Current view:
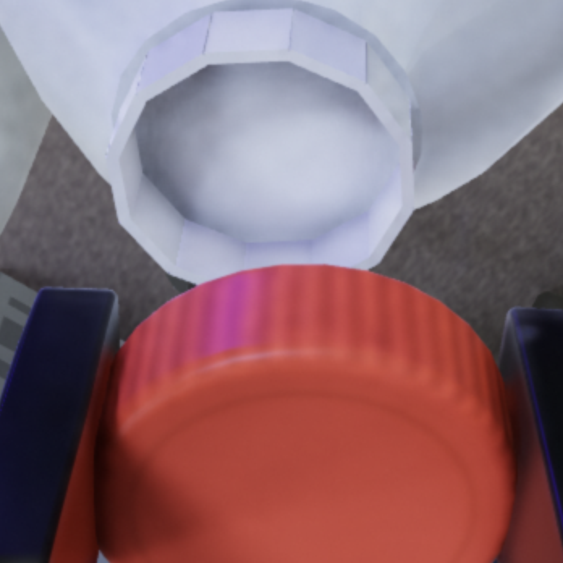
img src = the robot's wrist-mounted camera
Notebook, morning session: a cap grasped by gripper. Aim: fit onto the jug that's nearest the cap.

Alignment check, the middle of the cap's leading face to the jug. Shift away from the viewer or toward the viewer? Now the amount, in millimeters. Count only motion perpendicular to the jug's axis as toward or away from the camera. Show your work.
Leading end at (305, 412), jug at (261, 182)
Gap along the axis ≈ 23.6 mm
Pushed straight on, it lands at (312, 261)
Its miss has a component of 74.9 px away from the viewer
Scale that way ≈ 7.07 px/mm
Offset = 74.9 / 7.07 = 10.6 mm
Final answer: 10.6 mm toward
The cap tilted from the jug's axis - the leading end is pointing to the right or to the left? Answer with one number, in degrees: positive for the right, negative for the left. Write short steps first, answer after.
Leading end at (305, 412)
10 mm back along its center line: (303, 491)
If it were straight, that would be at (302, 491)
The difference has a component of 1.7 px to the right
At about 10.81 px/mm, that's 1.7 / 10.81 = 0.2 mm
Its rear end leans asin(0.2 / 10) = 1° that way, so its leading end points to the left
Final answer: -1
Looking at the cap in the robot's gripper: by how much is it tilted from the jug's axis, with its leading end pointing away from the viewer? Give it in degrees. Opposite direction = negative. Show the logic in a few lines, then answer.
Leading end at (305, 412)
10 mm back along its center line: (303, 491)
If it were straight, that would be at (302, 491)
The difference has a component of 0.2 px toward the viewer
At about 7.35 px/mm, that's 0.2 / 7.35 = 0.0 mm
Its rear end leans asin(0.0 / 10) = 0° that way
Final answer: 0
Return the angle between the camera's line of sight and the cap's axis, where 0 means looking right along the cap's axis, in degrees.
46
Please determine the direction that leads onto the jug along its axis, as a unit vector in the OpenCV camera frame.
[-0.02, -0.55, 0.84]
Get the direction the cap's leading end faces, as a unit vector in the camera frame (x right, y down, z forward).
[-0.03, -0.55, 0.84]
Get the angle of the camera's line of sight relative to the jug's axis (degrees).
36
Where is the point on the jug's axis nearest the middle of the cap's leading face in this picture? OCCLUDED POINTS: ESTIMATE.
(245, 327)
